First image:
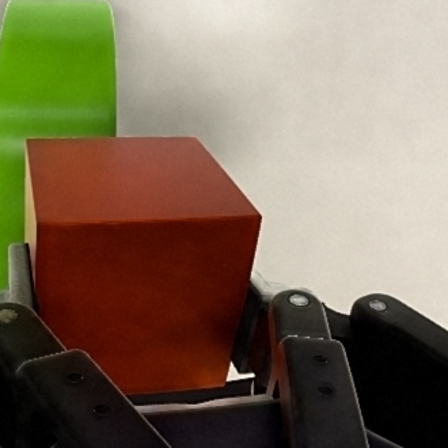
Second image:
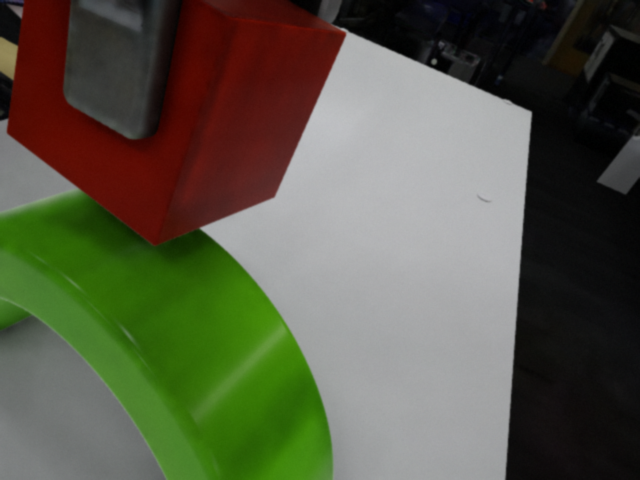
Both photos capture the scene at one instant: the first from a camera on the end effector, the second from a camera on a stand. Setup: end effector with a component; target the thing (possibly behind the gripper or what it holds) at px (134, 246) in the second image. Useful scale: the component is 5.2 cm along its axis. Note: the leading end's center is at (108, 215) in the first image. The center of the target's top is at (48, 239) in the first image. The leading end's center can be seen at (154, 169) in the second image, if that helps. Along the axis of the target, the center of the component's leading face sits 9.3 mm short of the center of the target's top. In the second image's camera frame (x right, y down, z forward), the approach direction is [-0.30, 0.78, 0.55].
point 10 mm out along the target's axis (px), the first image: (47, 253)
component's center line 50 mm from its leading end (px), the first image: (141, 311)
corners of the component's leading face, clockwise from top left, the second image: (4, 133), (154, 116), (275, 198), (154, 247)
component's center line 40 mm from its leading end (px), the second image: (195, 25)
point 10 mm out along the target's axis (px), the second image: (139, 214)
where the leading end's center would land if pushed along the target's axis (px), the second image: (150, 197)
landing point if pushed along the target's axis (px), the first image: (106, 202)
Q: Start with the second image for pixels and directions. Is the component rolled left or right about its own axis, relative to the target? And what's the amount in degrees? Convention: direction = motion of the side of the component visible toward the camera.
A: right, 1 deg
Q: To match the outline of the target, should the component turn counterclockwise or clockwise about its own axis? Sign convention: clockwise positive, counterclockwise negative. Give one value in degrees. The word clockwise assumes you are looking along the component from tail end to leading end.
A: 1
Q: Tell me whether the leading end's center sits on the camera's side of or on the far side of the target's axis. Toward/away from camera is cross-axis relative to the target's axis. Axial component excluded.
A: far side
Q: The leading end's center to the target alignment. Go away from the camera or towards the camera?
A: towards
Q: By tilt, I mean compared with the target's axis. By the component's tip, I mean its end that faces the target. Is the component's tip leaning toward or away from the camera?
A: It's leaning toward the camera.
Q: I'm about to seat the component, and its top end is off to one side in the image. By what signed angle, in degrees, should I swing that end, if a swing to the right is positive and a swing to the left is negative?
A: -6°
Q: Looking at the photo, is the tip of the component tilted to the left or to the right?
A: To the left.
